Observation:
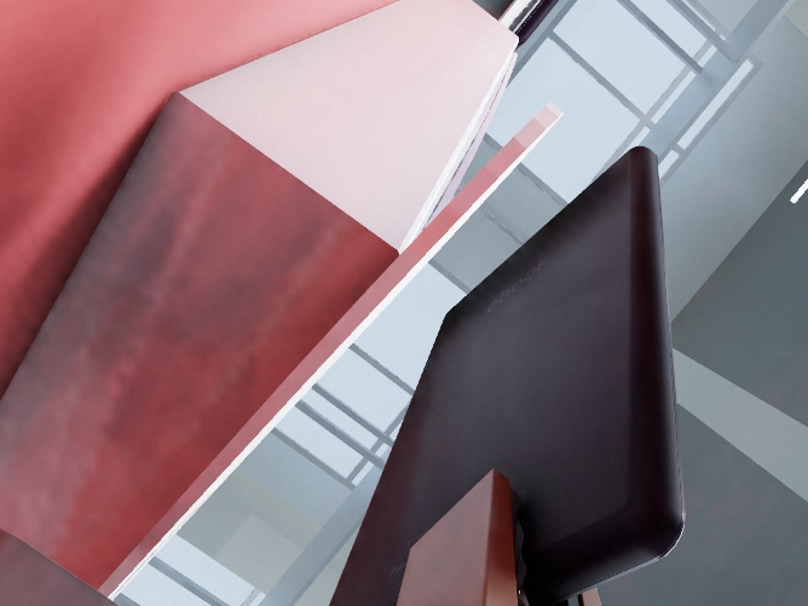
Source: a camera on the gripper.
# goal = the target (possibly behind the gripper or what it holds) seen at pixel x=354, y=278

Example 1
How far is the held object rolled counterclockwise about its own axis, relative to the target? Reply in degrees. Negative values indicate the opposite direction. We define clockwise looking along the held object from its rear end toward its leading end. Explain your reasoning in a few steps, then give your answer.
Across its leading end, its midline runs from [389, 445] to [638, 253]
Matched to the target, that would run from [384, 458] to [637, 242]
So it's rolled about 6° counterclockwise
So: 6

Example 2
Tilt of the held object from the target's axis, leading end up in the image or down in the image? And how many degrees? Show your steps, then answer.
Leading end at [494, 364]
10 mm back along its center line: [519, 384]
If it were straight, that would be at [520, 384]
The difference has a component of 0.1 px down in the image
At about 3.37 px/mm, that's 0.1 / 3.37 = 0.0 mm
Its rear end leans asin(0.0 / 10) = 0° that way
So: 0°

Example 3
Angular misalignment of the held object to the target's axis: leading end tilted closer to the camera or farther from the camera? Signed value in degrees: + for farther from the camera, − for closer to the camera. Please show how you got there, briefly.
Leading end at [494, 364]
10 mm back along its center line: [519, 384]
If it were straight, that would be at [520, 384]
The difference has a component of 0.2 px farther from the camera
At about 1.22 px/mm, that's 0.2 / 1.22 = 0.2 mm
Its rear end leans asin(0.2 / 10) = 1° that way, so its leading end points closer to the camera
So: -1

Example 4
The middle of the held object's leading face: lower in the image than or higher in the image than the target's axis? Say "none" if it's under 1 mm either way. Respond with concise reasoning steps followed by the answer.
Leading end at [494, 364], target at [354, 278]
Gap along the axis ≈ 48.5 mm
Pushed straight on, it lands at [365, 262]
Its miss has a component of 19.3 px up in the image
Scale that way ≈ 3.58 px/mm
Offset = 19.3 / 3.58 = 5.4 mm
So: higher

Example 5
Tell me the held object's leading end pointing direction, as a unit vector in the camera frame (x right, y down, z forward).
[-0.76, -0.62, -0.17]

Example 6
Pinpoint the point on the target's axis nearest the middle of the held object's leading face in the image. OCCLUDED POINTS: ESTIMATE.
[487, 382]
